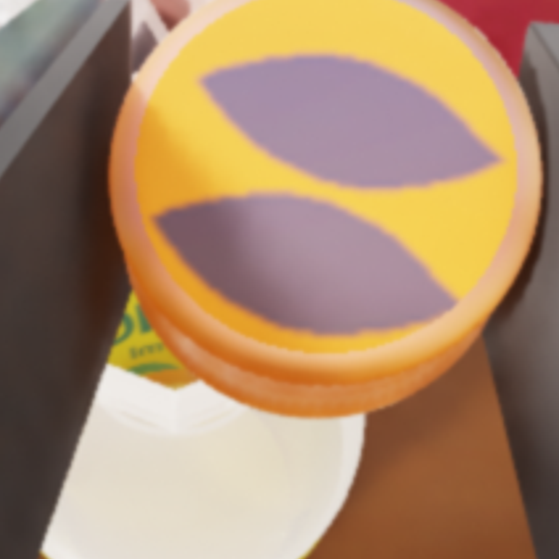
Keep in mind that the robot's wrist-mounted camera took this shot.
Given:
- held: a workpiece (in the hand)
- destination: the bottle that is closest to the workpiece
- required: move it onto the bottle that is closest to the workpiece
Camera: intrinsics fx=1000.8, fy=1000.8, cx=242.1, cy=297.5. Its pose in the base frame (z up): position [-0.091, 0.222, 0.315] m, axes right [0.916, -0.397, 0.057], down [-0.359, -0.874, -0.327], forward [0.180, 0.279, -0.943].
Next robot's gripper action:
Swing the workpiece's top 4° to the right and 10° away from the viewer, pivoting on its bottom. Shift the workpiece 13.4 mm to the left and 4.1 mm away from the viewer. Then slide it straight on.
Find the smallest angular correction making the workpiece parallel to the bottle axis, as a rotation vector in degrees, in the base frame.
[-6, 8, 0]
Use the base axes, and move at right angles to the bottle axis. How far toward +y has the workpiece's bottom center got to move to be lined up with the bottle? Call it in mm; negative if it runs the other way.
+10.4
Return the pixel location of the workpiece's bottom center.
(314, 230)
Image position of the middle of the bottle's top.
(175, 288)
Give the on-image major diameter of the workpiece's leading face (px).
376 px
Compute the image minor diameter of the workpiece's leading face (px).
362 px
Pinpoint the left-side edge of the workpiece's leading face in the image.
(129, 208)
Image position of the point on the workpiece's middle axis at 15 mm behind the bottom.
(321, 183)
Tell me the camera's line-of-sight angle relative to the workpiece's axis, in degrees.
14°
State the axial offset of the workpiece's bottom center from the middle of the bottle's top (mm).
32.5 mm
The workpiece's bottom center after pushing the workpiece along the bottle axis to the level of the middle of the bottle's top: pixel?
(280, 335)
